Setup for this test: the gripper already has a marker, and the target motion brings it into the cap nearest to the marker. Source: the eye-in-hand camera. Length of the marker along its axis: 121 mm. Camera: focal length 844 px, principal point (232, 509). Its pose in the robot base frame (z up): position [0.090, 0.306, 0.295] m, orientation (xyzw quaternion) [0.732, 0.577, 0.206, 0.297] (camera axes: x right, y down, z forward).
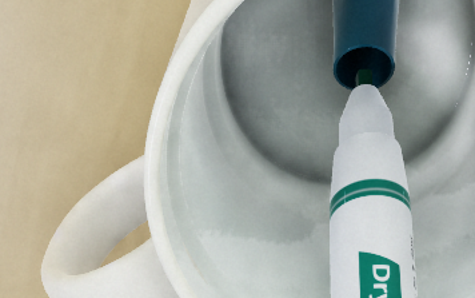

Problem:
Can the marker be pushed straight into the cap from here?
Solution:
Not yet. Tilt the marker's tail end 3° left, pivoting on its leading end. Then guide it straight in.
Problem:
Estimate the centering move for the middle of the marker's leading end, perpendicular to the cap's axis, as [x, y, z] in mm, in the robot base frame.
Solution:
[-0.1, 0.2, 0.1]
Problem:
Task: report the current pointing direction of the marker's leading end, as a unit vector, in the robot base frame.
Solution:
[-0.49, 0.10, -0.86]
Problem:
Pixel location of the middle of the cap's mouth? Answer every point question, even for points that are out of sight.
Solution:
(363, 68)
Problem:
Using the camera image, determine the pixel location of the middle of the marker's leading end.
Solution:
(362, 71)
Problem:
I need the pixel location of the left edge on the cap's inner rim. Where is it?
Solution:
(335, 70)
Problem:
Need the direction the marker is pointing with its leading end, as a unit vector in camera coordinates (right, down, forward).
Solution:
[0.01, -0.95, 0.30]
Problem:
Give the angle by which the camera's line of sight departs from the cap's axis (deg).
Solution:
47
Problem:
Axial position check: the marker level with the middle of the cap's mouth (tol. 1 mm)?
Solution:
Yes
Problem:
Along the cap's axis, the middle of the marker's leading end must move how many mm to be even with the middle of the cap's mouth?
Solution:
1 mm
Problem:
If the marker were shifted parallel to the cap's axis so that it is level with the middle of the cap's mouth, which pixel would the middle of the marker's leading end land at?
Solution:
(362, 69)
